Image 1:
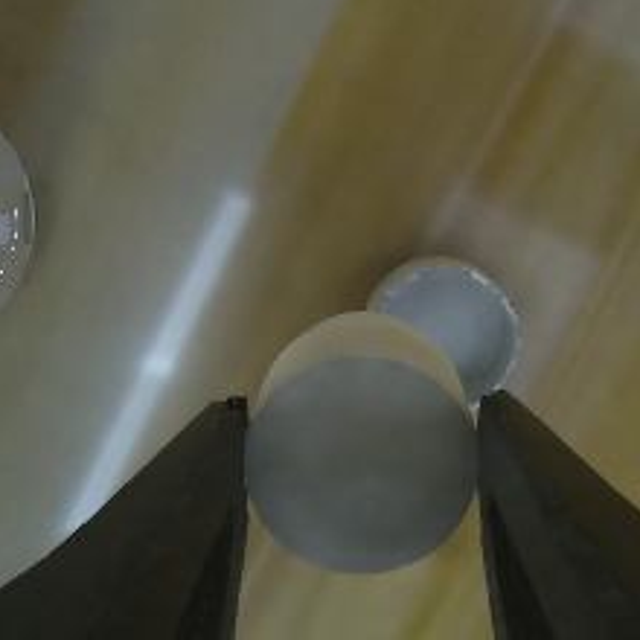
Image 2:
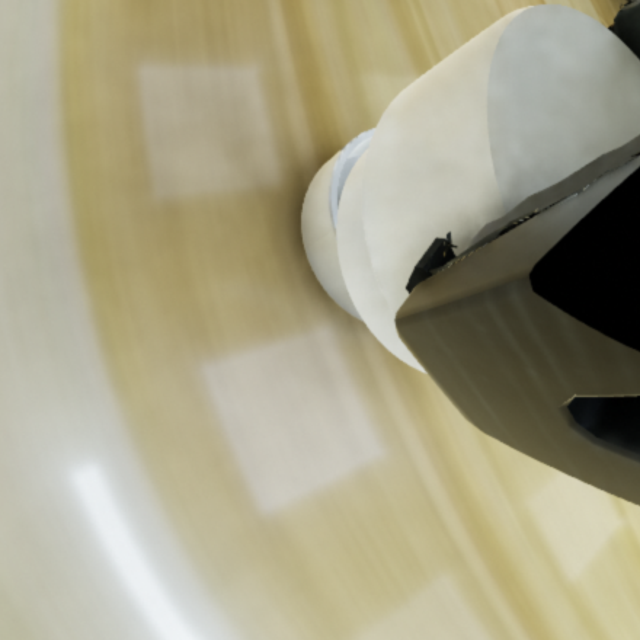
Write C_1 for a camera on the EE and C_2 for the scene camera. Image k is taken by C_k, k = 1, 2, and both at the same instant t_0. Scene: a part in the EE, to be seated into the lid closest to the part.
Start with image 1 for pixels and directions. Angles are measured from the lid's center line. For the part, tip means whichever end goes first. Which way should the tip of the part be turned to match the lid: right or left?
Left
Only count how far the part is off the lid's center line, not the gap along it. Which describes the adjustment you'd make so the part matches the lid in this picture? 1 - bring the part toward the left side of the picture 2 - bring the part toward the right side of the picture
2
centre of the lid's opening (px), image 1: [443, 343]
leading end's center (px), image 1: [362, 389]
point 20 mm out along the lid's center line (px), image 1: [465, 382]
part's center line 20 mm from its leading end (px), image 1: [361, 453]
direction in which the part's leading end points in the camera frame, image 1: [0.00, -0.13, 0.99]
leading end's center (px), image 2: [453, 248]
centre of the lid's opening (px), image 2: [420, 217]
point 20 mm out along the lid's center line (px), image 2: [505, 168]
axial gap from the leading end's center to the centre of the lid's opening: 2.14 cm
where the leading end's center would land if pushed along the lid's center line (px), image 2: [357, 293]
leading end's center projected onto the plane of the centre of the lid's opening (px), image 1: [355, 345]
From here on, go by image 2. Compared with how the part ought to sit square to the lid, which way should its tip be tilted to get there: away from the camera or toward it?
Toward it
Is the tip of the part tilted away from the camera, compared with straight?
Yes
